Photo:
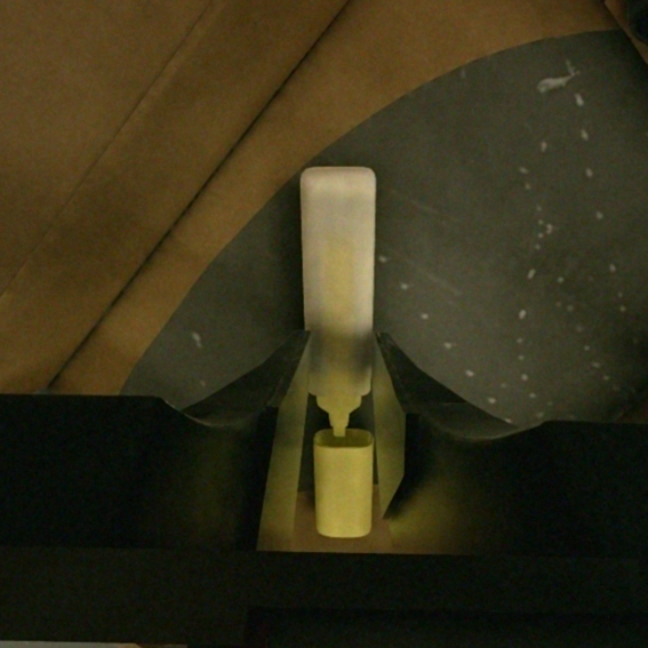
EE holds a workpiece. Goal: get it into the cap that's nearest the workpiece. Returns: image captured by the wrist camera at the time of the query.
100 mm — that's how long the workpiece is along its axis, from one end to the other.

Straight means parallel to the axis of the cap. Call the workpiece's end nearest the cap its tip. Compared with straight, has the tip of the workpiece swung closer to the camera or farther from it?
farther

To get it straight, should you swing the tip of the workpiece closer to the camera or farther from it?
closer

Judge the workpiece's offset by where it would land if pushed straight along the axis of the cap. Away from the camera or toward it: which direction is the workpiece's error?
Toward the camera.

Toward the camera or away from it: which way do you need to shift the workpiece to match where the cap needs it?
Away

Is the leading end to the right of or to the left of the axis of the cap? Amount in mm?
Left, 1.7 mm
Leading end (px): [339, 435]
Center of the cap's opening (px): [343, 438]
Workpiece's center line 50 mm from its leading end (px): [338, 319]
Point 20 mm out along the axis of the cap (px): [343, 391]
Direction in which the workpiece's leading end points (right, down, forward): [0.00, 0.92, 0.40]
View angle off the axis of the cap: 61°
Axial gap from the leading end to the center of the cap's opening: 2.2 mm
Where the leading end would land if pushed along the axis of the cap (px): [339, 440]
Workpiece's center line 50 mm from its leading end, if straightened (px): [338, 312]
